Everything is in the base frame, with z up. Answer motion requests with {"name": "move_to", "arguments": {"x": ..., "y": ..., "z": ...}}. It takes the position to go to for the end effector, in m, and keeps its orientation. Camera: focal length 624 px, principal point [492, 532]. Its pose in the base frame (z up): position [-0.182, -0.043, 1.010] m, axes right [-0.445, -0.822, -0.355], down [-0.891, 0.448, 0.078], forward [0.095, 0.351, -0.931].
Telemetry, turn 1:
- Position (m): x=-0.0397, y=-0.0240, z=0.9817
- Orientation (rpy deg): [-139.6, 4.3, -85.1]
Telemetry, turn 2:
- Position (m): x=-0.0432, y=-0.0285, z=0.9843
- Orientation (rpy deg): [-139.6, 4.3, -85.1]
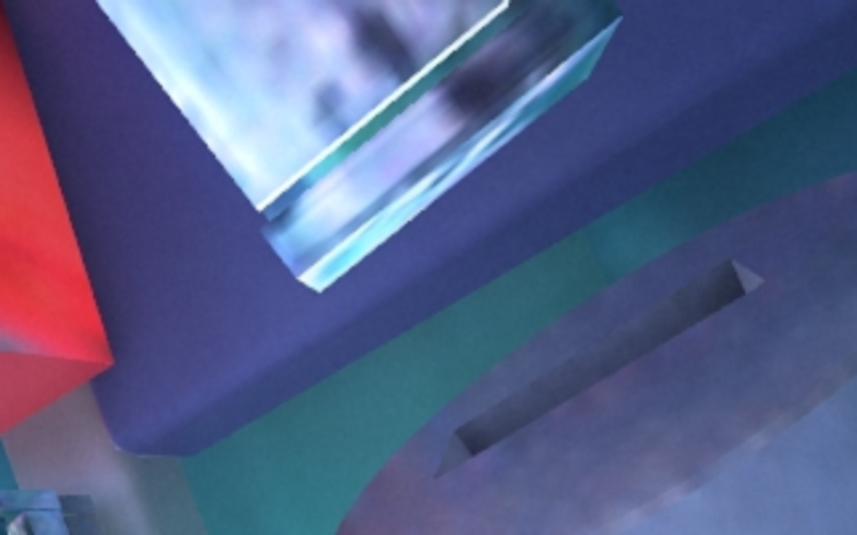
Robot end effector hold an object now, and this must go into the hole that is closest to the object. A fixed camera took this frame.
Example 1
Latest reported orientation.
[-139.6, 4.3, -85.1]
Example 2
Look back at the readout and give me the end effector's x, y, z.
x=-0.0432, y=-0.0285, z=0.9843
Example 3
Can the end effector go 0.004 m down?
{"name": "move_to", "arguments": {"x": -0.0432, "y": -0.0285, "z": 0.9803}}
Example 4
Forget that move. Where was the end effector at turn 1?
x=-0.0397, y=-0.0240, z=0.9817
